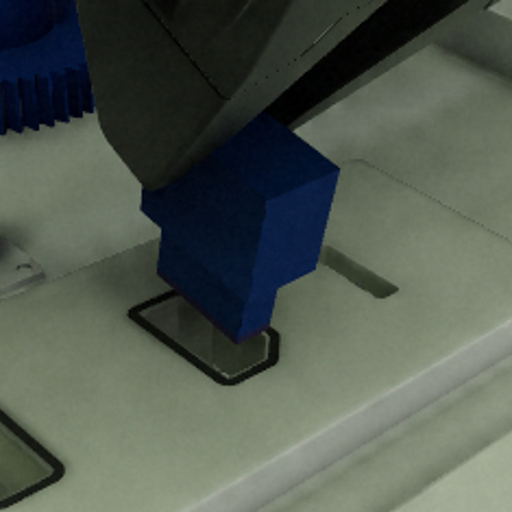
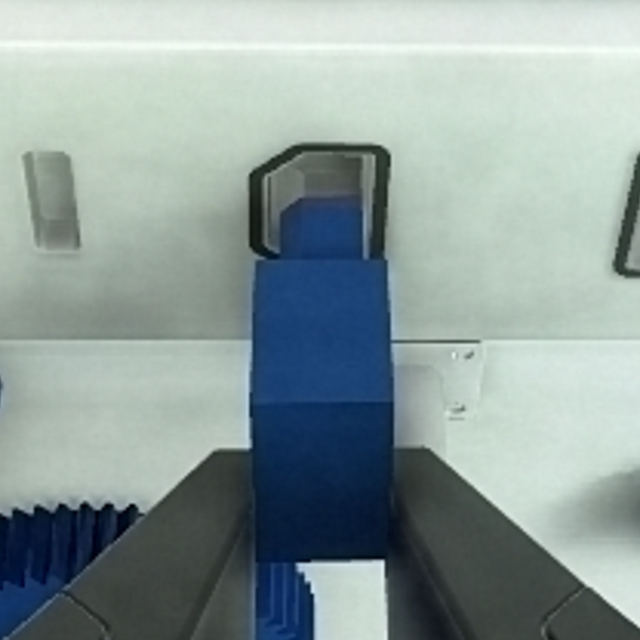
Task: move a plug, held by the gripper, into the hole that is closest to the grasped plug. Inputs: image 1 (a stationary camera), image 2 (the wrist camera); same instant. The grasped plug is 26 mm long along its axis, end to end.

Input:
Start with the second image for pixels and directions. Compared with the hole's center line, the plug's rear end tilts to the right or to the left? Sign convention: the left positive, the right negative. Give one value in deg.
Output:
0
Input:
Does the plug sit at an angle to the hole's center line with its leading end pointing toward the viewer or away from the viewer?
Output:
away
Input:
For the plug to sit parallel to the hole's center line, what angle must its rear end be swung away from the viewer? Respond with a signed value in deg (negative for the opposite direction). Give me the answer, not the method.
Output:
10
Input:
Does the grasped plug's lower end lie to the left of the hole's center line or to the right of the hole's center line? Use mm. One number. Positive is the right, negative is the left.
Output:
0.1
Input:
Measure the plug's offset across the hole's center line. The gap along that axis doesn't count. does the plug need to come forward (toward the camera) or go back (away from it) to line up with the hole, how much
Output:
back, 1.7 mm
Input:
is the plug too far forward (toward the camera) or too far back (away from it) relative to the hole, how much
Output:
too far forward, 1.7 mm
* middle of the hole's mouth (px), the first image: [209, 330]
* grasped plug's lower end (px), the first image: [217, 298]
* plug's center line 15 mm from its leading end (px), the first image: [232, 210]
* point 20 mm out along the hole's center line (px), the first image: [210, 204]
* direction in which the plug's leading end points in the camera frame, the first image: [-0.21, 0.65, 0.73]
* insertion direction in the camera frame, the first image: [-0.09, 0.75, 0.65]
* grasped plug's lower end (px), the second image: [321, 258]
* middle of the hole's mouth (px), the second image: [320, 214]
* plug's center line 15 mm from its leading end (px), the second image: [321, 380]
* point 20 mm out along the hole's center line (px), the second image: [320, 393]
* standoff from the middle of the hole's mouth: 6.4 mm
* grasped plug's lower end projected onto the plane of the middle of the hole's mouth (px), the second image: [321, 204]
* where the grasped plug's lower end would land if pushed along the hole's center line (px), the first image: [217, 336]
